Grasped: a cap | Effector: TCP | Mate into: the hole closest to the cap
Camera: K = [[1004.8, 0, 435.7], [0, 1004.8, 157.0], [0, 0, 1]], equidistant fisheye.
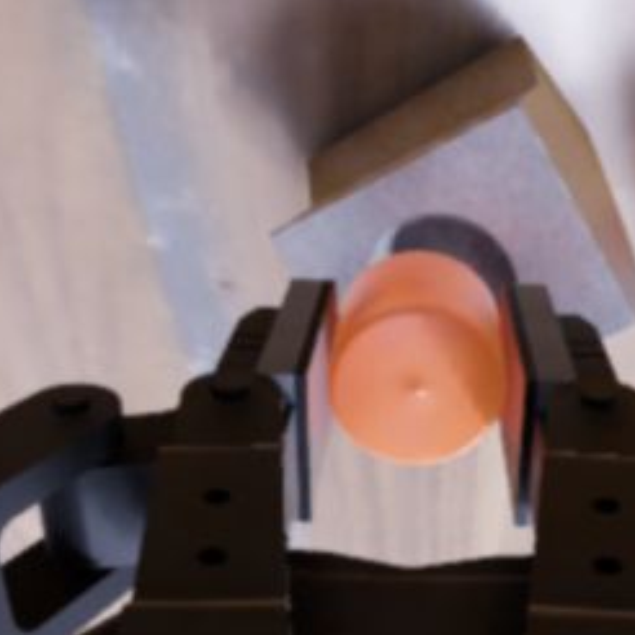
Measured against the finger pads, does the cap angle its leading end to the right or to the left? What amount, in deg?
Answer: 0.4 deg right
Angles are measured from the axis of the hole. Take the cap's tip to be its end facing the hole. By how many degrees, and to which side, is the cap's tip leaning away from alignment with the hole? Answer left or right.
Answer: 14.6 degrees, left
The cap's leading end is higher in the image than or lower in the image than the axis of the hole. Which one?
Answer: Lower
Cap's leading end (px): (418, 327)
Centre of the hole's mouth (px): (441, 288)
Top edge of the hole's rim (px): (441, 213)
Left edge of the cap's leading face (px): (338, 327)
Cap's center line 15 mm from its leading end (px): (417, 363)
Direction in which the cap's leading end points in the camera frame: [0.00, -0.20, 0.98]
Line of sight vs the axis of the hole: 24.0 deg
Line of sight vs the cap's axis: 21.5 deg
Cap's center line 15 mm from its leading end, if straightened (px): (392, 362)
